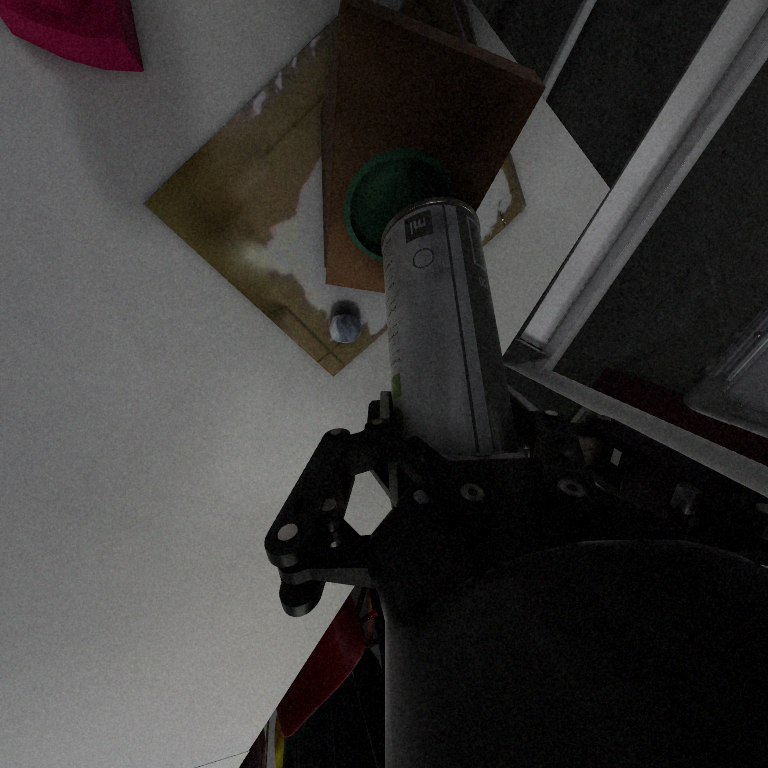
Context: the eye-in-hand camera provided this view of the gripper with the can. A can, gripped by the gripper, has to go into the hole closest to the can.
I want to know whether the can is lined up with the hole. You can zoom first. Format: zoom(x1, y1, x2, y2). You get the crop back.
zoom(220, 100, 640, 520)
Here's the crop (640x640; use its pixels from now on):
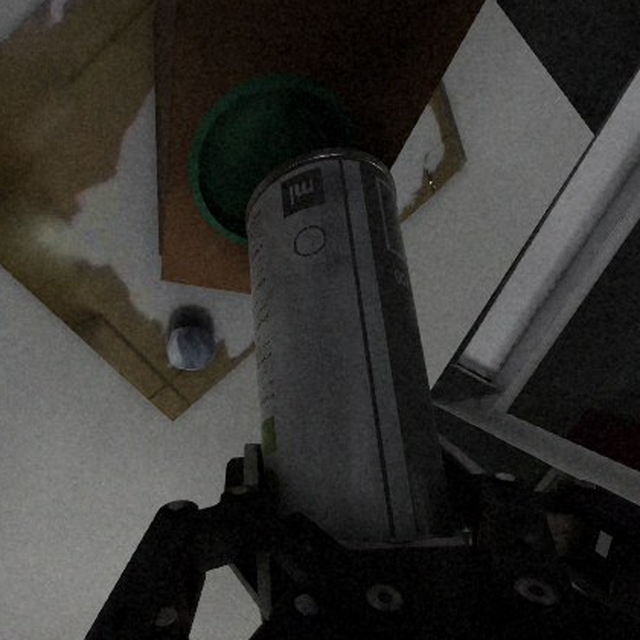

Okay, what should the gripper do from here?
Swing the can's back end 10° closer to the camera, pivoting on its leading end. Move the can 17.4 mm left and 11.9 mm closer to the camera. Then slide it straight in.

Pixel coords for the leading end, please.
[318, 217]

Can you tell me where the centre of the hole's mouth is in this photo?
[273, 177]

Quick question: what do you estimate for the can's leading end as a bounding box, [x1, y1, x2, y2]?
[245, 147, 395, 265]

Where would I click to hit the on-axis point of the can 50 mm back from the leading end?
[330, 316]

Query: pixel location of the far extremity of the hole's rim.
[284, 240]

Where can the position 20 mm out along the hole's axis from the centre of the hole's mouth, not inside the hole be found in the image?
[276, 207]

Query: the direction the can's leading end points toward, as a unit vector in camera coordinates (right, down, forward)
[-0.06, -0.97, 0.24]

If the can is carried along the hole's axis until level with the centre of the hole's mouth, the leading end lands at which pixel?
[314, 192]
